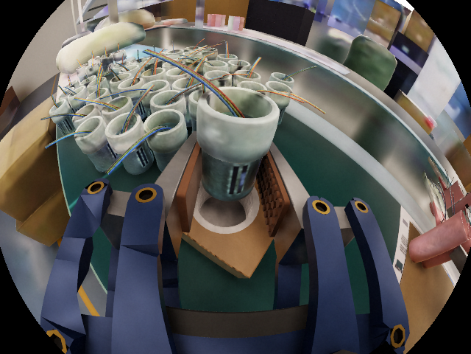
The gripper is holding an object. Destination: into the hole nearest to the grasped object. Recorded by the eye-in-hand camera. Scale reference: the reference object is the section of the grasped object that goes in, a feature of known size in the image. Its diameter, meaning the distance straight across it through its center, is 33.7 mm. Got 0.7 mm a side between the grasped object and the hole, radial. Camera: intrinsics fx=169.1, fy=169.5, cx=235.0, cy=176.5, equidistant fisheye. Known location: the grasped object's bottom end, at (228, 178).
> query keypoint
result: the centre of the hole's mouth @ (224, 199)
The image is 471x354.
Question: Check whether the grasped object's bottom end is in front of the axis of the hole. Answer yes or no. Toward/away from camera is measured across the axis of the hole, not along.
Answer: No

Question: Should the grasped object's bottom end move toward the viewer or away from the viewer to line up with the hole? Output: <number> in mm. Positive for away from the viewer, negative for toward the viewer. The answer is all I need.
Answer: -12.8

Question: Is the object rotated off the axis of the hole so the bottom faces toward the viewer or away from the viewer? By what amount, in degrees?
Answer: Toward, 5°

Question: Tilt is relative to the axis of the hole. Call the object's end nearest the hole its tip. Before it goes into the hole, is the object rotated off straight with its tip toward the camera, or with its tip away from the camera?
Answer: It's rotated with its tip toward the camera.

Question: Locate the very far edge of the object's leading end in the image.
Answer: (230, 159)

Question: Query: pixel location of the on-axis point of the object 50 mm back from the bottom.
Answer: (239, 105)

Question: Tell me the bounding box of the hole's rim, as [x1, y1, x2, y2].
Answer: [195, 175, 253, 227]

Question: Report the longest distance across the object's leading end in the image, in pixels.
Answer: 54 px

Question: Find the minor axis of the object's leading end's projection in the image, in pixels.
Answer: 42 px

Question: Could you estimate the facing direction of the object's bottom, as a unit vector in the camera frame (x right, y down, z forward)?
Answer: [-0.13, 0.63, 0.77]

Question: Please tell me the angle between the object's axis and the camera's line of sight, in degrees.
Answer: 39°

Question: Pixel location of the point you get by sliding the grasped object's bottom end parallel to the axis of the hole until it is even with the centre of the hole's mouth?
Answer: (227, 181)

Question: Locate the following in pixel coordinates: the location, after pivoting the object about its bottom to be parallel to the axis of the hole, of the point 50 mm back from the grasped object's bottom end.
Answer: (238, 111)

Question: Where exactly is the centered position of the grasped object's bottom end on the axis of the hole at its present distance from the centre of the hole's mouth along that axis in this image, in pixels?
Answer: (225, 196)
